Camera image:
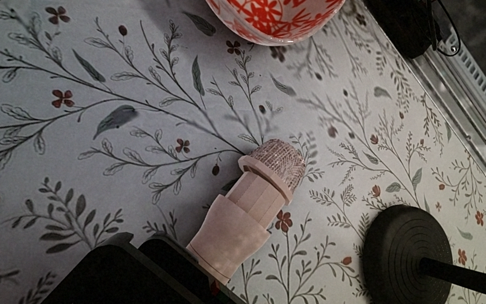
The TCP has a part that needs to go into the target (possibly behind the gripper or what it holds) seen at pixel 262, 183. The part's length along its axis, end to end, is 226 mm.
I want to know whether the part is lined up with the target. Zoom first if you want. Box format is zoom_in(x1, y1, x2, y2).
zoom_in(180, 120, 360, 300)
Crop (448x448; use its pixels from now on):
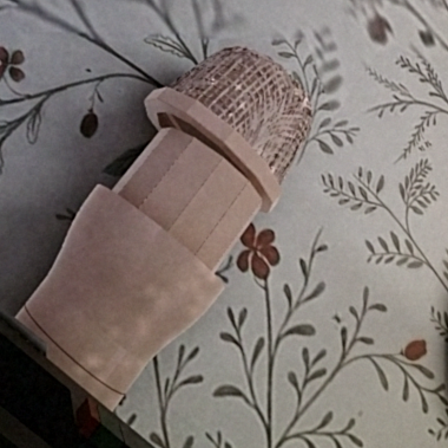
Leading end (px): [210, 167]
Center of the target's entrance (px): [204, 156]
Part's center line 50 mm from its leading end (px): [102, 311]
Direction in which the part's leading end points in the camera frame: [0.62, -0.73, 0.29]
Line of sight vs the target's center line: 76°
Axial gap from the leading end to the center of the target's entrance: 0.26 cm
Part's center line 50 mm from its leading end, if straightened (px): [93, 303]
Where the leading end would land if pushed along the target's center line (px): [216, 161]
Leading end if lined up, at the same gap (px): [199, 162]
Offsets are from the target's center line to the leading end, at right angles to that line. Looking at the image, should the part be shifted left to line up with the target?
Yes
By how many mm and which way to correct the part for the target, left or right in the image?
3.4 mm left
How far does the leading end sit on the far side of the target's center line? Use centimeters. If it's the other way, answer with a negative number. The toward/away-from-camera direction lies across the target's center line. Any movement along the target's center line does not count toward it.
-0.51
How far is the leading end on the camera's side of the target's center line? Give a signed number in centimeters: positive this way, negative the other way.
0.51
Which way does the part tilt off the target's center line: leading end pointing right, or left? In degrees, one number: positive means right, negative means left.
-4
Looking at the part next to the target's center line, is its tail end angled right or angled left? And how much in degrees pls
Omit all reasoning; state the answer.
Right, 4°
